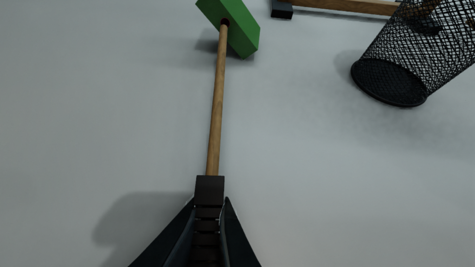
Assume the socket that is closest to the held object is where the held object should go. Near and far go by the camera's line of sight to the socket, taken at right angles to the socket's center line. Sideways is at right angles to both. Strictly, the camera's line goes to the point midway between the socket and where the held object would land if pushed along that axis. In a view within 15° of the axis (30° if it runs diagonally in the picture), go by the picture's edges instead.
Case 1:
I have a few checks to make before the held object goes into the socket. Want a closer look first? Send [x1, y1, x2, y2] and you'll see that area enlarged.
[170, 0, 270, 100]
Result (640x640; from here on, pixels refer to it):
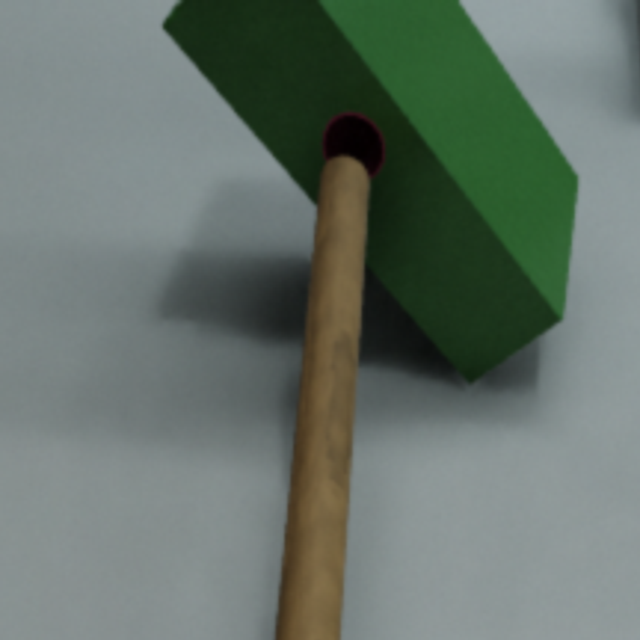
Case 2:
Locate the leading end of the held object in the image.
(345, 176)
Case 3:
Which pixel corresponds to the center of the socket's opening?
(353, 148)
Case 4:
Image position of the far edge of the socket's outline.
(343, 176)
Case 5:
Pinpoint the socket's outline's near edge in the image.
(363, 118)
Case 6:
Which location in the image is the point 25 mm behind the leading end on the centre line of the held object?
(337, 275)
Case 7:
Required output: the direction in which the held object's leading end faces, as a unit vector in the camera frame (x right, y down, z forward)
[0.01, -0.89, 0.46]
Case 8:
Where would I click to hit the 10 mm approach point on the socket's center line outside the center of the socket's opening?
(342, 178)
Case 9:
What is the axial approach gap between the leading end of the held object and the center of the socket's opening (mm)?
3.5
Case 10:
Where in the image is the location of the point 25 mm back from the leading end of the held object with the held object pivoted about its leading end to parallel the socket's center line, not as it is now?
(316, 258)
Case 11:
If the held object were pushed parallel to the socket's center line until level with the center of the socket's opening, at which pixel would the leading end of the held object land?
(348, 166)
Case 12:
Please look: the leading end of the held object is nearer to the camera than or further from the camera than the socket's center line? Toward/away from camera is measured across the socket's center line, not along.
further
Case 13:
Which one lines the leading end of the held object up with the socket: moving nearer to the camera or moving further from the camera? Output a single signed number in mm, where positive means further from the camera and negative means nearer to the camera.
-2.9
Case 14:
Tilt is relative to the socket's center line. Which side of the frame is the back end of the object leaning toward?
Right
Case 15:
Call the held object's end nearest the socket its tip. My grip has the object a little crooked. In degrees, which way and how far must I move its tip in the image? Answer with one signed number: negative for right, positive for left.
-8°
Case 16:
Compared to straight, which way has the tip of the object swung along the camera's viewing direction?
Toward the camera
